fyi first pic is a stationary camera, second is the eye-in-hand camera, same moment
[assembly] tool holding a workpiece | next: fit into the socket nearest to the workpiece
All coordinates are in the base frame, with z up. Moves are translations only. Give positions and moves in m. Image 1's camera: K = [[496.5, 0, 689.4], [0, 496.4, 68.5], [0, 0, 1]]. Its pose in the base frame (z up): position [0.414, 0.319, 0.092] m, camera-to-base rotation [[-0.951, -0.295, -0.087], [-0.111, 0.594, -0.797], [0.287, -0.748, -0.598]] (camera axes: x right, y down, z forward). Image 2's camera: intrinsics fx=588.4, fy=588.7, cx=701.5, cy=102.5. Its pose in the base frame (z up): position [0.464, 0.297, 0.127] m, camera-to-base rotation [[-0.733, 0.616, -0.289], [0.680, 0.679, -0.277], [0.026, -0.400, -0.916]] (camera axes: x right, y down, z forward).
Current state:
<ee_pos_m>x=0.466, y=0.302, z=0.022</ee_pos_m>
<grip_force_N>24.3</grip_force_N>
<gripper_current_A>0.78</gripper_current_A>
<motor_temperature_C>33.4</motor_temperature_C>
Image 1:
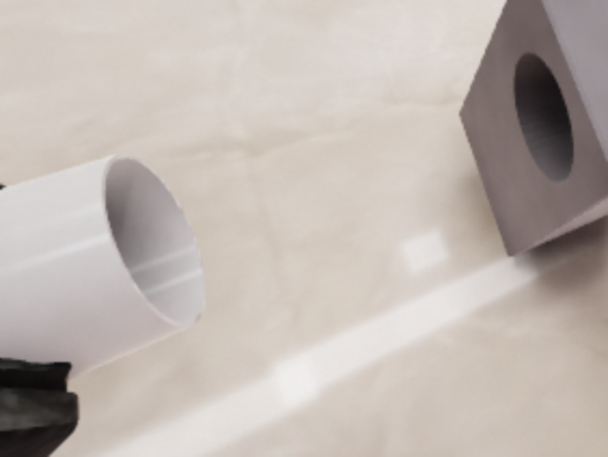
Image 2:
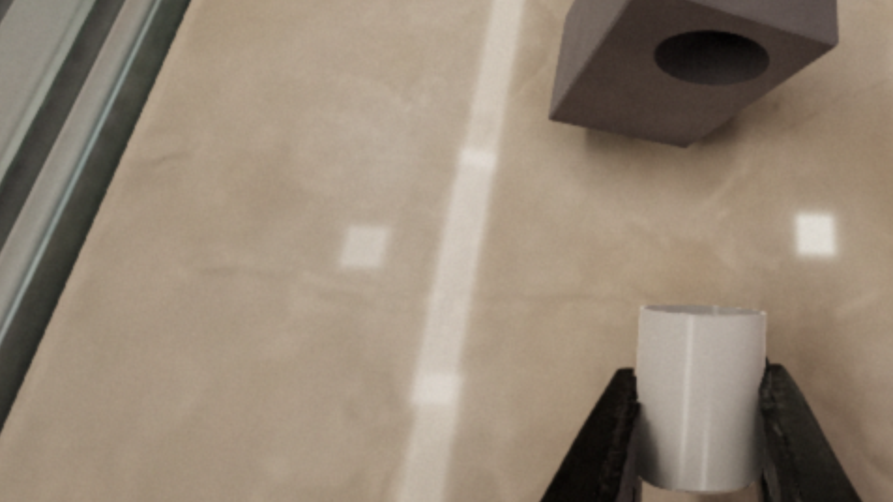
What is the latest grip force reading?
24.3 N
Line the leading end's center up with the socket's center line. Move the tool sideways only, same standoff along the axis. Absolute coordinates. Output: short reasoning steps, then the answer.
Now at x=0.466, y=0.302, z=0.022
Move by x=0.001, y=-0.001, z=0.001
x: 0.466 + 0.001 = 0.467
y: 0.302 - 0.001 = 0.301
z: 0.022 + 0.001 = 0.023
So: x=0.467, y=0.301, z=0.023
